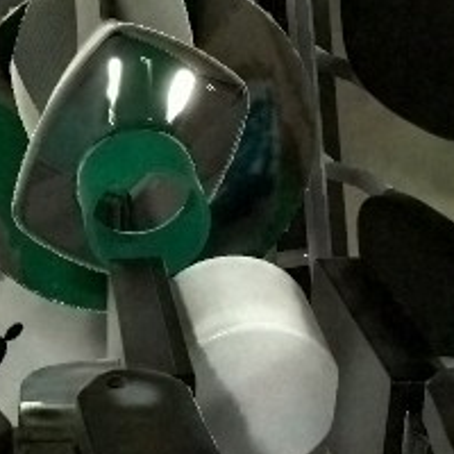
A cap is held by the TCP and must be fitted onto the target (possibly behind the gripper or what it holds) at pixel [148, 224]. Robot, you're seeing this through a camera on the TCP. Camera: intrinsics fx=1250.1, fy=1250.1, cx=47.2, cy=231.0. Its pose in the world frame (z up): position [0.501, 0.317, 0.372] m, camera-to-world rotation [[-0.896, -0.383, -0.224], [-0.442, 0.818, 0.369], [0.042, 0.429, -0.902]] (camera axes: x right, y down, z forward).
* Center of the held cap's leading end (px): (226, 330)
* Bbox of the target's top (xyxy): [85, 167, 210, 280]
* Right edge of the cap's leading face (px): (309, 305)
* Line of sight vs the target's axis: 26°
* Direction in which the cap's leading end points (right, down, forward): [-0.05, -0.44, 0.89]
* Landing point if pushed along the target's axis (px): (193, 231)
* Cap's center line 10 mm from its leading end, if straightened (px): (240, 368)

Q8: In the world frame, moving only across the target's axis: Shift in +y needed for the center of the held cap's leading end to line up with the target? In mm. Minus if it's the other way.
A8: +2.0

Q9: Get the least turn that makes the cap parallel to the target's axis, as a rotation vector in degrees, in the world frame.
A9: [1, 1, 0]

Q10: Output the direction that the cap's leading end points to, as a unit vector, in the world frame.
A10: [0.01, -0.01, -1.00]

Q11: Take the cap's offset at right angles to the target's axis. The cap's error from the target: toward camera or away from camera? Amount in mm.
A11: Away from camera, 3.5 mm.

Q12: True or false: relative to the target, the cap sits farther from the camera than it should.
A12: True
